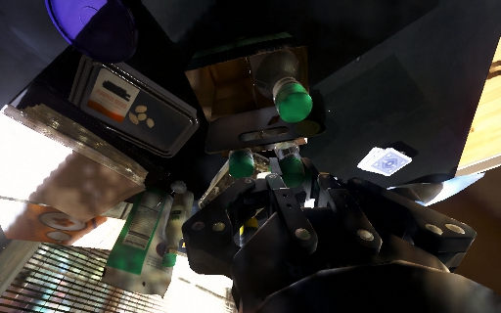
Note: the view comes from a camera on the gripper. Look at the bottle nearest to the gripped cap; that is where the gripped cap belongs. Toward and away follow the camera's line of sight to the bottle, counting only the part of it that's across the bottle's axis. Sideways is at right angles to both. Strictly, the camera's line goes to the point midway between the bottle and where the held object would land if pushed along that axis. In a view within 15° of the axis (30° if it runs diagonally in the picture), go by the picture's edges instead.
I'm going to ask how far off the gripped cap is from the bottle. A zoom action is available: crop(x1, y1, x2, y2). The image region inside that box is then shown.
crop(230, 100, 330, 200)
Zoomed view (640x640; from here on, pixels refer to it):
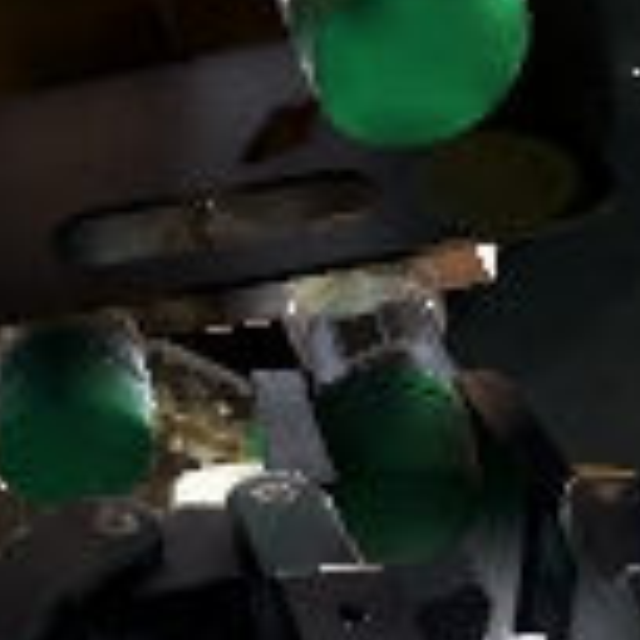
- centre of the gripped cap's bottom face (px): (378, 420)
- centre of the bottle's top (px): (390, 389)
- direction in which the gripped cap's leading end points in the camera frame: [0.02, -0.76, 0.65]
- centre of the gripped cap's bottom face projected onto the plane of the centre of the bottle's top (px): (369, 394)
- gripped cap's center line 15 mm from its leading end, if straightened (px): (403, 498)
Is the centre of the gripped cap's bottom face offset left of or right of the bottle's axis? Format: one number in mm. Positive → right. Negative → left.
-3.1
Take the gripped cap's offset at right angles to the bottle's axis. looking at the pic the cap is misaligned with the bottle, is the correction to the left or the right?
to the right
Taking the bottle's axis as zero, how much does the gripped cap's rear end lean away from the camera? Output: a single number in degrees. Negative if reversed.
+4
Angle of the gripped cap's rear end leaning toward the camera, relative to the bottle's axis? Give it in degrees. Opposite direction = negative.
-4
